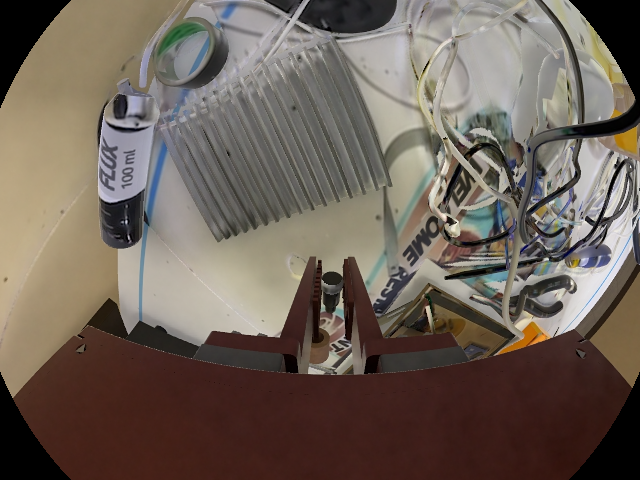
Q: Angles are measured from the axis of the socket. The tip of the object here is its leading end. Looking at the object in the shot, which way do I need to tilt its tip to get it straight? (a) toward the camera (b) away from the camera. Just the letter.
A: a
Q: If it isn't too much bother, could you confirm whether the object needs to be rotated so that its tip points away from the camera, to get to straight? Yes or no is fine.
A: No
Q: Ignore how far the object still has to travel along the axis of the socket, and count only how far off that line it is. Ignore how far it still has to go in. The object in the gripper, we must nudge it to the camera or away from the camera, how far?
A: Away from the camera, 11.3 mm.
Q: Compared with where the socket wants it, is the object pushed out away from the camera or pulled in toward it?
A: Pulled in
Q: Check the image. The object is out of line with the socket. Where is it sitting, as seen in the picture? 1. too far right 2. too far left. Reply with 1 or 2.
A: 1
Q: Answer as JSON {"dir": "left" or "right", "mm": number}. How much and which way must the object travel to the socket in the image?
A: {"dir": "left", "mm": 9.4}
